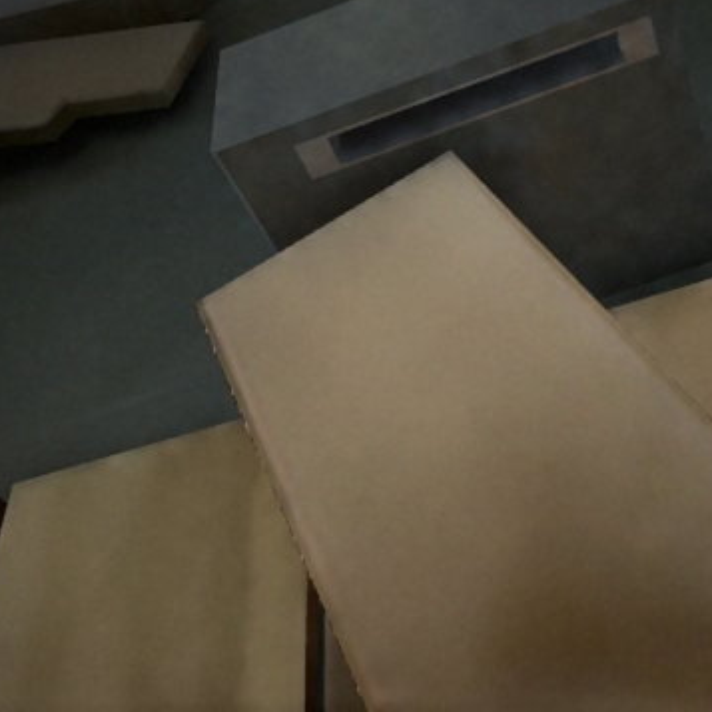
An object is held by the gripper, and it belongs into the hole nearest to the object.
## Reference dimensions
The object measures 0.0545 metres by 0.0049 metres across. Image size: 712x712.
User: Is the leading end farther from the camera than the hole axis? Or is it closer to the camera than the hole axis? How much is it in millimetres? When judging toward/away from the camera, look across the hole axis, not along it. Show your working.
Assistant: Leading end at [330, 233], hole at [475, 100]
Gap along the axis ≈ 11.3 mm
Pushed straight in, it lands at [328, 197]
Its miss has a component of 77.8 px farther from the camera
Scale that way ≈ 4.43 px/mm
Offset = 77.8 / 4.43 = 17.6 mm
=> Farther, 17.6 mm

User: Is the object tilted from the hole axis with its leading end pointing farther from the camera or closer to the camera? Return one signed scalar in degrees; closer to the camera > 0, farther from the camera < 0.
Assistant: -7

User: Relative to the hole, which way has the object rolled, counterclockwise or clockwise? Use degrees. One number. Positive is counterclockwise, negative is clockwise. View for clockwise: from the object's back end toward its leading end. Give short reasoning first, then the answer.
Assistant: Across its leading end, its midline runs from [200, 310] to [455, 159]
Matched to the hole, that would run from [199, 309] to [455, 160]
So it's rolled about 1° counterclockwise
=> 1

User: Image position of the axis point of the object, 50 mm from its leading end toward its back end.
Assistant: [433, 388]

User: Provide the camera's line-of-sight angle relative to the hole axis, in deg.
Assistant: 32°

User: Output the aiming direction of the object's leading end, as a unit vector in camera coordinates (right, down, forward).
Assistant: [-0.42, -0.50, 0.76]

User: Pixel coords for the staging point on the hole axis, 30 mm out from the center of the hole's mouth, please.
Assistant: [499, 197]

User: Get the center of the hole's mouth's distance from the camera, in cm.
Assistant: 20.0 cm
